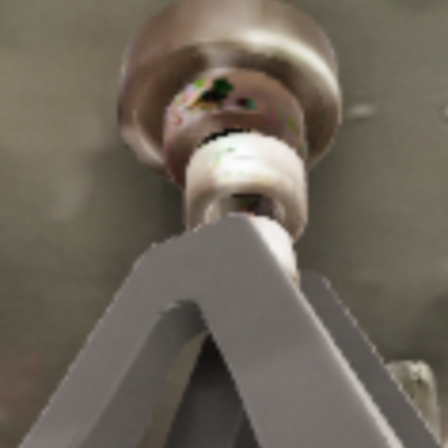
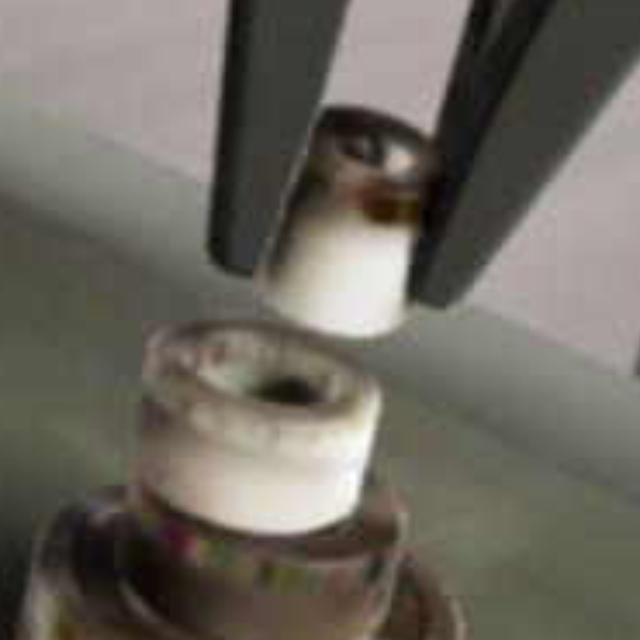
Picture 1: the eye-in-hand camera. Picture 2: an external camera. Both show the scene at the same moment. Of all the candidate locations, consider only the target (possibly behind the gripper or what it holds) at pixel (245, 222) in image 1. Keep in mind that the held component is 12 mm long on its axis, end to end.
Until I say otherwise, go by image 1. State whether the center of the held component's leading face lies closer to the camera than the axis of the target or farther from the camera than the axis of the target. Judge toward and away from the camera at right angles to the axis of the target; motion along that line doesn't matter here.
Closer

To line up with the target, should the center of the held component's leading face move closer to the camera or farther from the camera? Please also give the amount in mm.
2.9 mm farther

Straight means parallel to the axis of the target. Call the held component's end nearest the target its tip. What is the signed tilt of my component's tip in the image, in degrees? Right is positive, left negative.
-3°

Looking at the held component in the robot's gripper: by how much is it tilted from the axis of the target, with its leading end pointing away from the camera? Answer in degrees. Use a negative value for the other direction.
+7

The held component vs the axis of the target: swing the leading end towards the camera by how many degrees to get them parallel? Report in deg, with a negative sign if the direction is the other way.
+7

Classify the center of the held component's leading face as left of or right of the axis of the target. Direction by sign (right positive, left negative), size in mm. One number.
0.0
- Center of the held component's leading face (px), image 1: (245, 245)
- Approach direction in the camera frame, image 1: [-0.03, -0.73, 0.68]
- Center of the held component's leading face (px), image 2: (323, 295)
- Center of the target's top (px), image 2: (267, 363)
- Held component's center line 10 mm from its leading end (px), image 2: (367, 168)
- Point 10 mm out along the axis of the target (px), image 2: (297, 230)
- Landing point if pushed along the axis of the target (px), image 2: (303, 380)
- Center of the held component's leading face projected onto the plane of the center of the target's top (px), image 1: (245, 207)

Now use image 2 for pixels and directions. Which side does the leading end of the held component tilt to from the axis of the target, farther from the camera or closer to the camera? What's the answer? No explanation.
Farther

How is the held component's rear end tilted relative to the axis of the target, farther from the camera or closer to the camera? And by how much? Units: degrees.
6° closer

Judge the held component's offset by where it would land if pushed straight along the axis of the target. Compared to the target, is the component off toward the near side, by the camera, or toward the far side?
Toward the near side, 1.3 mm.

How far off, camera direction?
1.3 mm too close to the camera.
